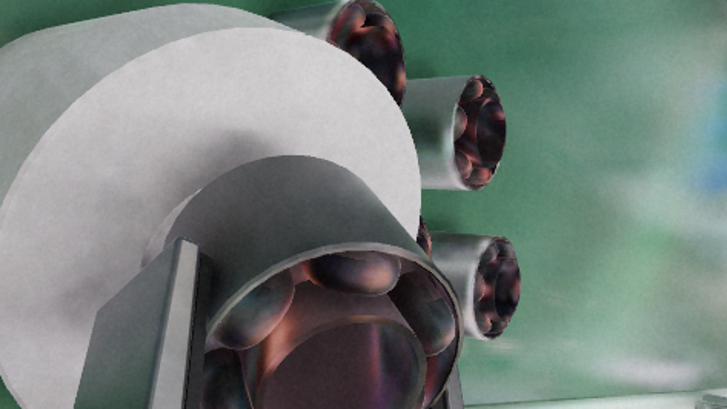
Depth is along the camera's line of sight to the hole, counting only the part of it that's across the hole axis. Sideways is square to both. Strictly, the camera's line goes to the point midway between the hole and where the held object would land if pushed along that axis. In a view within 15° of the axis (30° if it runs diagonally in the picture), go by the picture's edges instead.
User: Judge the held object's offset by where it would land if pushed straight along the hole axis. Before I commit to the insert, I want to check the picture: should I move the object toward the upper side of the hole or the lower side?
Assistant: Move it toward the lower side in the picture.
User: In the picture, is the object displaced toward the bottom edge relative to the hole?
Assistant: No
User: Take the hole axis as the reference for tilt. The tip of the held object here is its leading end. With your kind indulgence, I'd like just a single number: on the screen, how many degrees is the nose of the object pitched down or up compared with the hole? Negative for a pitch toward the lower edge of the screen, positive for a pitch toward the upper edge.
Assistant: +12.2°
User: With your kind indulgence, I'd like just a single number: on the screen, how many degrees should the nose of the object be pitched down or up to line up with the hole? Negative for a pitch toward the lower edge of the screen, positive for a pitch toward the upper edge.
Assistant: -12.2°
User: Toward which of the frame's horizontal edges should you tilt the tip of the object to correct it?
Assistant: Toward the bottom edge
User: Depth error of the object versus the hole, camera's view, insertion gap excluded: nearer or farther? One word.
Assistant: nearer
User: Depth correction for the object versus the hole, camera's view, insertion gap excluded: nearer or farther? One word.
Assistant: farther
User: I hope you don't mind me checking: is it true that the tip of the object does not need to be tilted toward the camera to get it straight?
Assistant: No
